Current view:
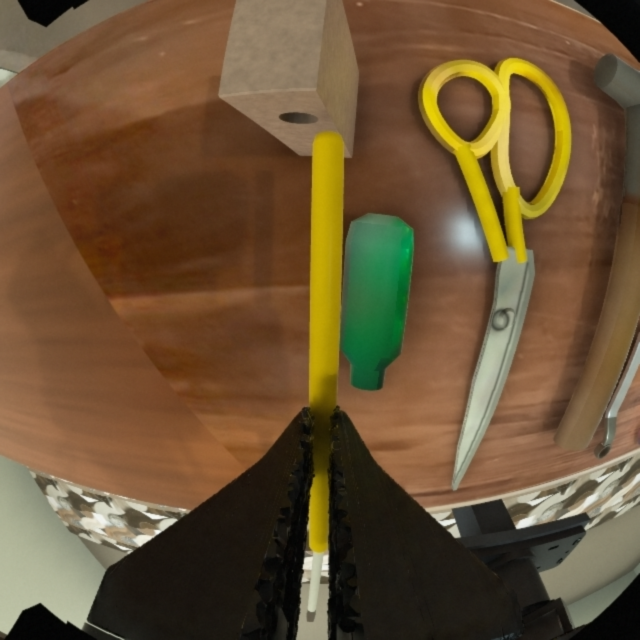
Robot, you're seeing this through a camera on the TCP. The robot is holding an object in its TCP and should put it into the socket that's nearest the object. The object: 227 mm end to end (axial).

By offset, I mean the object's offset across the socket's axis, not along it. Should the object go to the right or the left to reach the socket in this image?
The left

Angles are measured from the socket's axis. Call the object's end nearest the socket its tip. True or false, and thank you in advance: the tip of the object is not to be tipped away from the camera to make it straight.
True

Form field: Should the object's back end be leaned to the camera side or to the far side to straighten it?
The back end should be leaned 4° to the far side.

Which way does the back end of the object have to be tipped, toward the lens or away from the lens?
Away from the lens

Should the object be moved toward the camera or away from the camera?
away from the camera

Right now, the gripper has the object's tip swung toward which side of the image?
Left

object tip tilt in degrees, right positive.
-3
